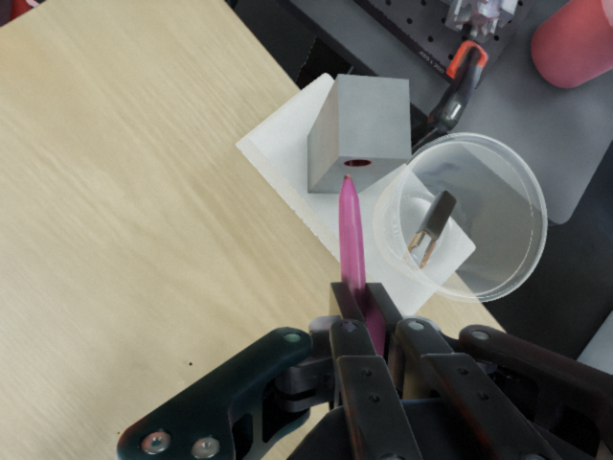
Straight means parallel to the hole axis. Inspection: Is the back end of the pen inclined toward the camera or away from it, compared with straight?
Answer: The back end is inclined 15° toward the camera.

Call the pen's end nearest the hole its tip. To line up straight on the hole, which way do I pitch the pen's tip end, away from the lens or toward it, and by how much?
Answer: Toward the lens, 15°

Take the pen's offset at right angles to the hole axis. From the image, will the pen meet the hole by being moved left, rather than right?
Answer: No

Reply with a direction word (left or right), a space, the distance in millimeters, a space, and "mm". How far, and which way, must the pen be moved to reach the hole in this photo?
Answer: right 5.1 mm

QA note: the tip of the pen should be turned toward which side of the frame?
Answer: Right
